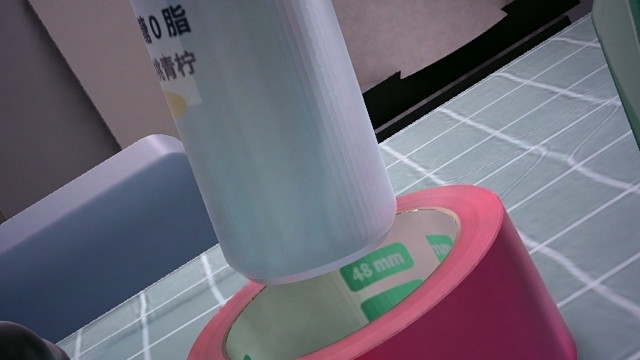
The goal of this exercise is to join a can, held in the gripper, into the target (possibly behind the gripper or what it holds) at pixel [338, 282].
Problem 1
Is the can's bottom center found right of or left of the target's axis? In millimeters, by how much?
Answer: Left, 0.6 mm

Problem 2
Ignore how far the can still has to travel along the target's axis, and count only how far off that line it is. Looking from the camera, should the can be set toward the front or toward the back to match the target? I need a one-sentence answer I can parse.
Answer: It should be set toward the front.

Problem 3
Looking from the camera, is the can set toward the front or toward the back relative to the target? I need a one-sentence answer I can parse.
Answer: It is set toward the back.

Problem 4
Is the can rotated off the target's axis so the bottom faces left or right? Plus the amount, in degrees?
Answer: Left, 11 degrees

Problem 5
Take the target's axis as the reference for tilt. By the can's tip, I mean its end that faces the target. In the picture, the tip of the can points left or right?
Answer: left

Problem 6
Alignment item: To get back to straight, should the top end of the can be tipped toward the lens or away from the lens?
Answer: The top end should be tipped 2° toward the lens.
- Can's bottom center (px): (319, 253)
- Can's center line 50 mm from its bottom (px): (262, 88)
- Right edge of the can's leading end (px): (390, 227)
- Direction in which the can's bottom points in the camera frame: [0.32, 0.93, 0.21]
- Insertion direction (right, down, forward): [0.49, 0.84, 0.25]
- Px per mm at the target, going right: 3.6
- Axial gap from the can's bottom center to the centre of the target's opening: 7.7 mm
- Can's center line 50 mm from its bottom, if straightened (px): (230, 104)
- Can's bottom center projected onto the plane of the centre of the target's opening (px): (332, 275)
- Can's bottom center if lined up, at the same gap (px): (325, 259)
